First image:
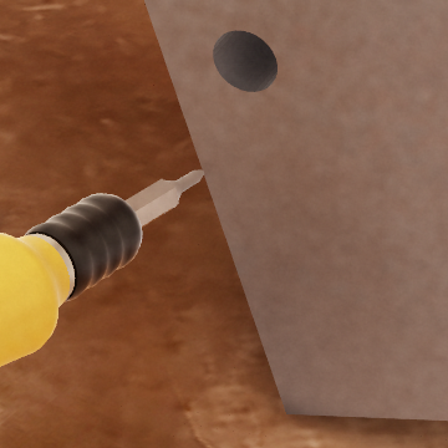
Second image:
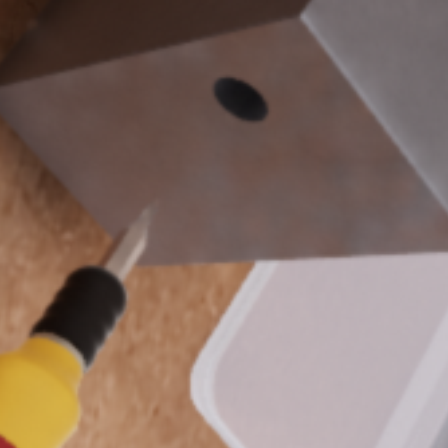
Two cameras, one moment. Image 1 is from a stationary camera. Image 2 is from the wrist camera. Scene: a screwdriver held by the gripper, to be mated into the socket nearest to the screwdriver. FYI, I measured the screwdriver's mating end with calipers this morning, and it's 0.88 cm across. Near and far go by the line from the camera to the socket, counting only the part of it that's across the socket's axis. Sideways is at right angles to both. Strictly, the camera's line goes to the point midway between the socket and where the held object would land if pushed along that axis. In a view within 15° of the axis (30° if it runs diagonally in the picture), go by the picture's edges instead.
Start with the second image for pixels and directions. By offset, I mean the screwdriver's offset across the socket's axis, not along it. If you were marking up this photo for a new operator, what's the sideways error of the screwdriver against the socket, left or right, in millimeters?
Left, 1.9 mm

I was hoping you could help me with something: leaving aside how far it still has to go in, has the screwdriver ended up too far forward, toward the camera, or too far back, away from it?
back

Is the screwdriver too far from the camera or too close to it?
Too far from the camera, by 5.7 mm.

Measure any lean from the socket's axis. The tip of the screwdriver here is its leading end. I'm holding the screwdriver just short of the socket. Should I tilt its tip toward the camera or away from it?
Toward the camera.

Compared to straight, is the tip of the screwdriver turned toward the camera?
No

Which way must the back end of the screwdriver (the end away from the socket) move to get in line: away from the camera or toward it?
Away from the camera
